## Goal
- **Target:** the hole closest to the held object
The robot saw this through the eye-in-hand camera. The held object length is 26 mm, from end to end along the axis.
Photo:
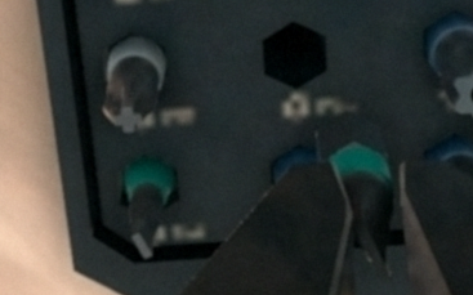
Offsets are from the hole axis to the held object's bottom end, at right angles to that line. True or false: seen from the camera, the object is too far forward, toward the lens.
False
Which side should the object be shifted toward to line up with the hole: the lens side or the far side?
the lens side
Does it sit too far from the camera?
Yes.
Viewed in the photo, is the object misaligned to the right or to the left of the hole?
Right
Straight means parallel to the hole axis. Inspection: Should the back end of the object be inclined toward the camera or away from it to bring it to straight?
The back end should be inclined 3.8° away from the camera.
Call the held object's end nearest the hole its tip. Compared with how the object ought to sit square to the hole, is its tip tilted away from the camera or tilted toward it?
Away from the camera
